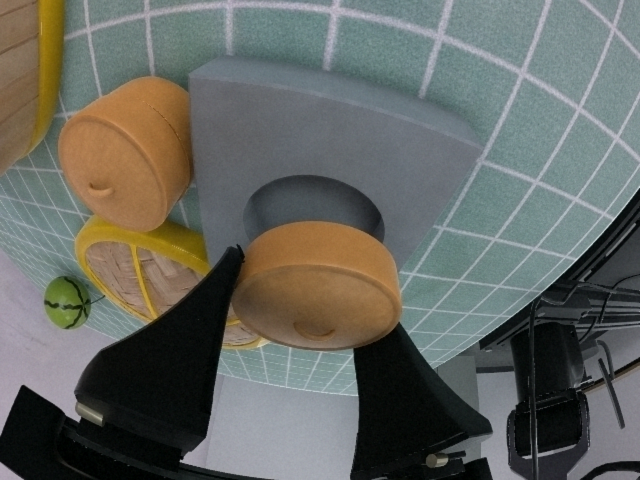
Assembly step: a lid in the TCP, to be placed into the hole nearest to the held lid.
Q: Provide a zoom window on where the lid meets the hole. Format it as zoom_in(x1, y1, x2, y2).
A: zoom_in(130, 120, 450, 440)
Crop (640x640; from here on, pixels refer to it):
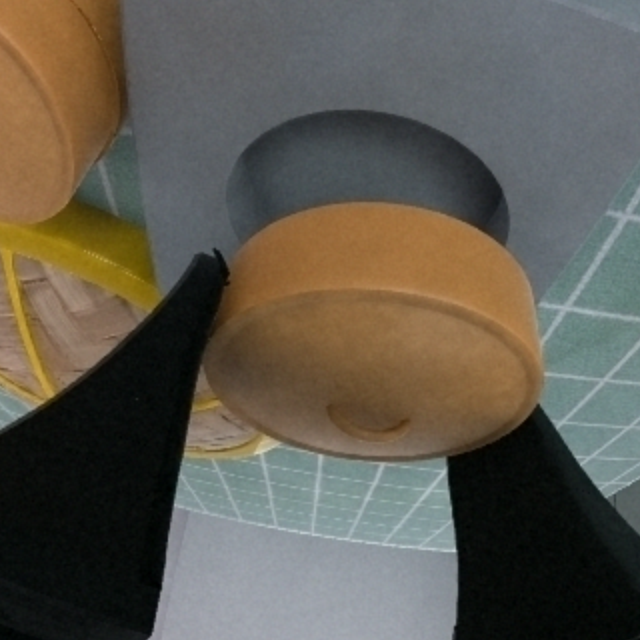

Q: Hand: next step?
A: Swing the lid's tail end 2.3° to the left and 4.1° away from the viewer, pivoting on its leading end. Move the lid 5.4 mm to the left and 2.5 mm toward the viewer. Then push it straight in.
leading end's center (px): (377, 319)
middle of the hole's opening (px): (364, 227)
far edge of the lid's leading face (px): (363, 394)
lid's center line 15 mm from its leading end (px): (371, 385)
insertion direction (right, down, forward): [0.11, -0.75, 0.66]
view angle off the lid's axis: 53.2°
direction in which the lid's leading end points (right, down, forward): [0.06, -0.70, 0.71]

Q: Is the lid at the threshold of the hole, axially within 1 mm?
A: no
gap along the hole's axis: 21.5 mm
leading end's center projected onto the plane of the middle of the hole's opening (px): (387, 238)
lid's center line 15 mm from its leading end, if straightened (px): (368, 387)
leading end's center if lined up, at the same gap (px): (351, 309)
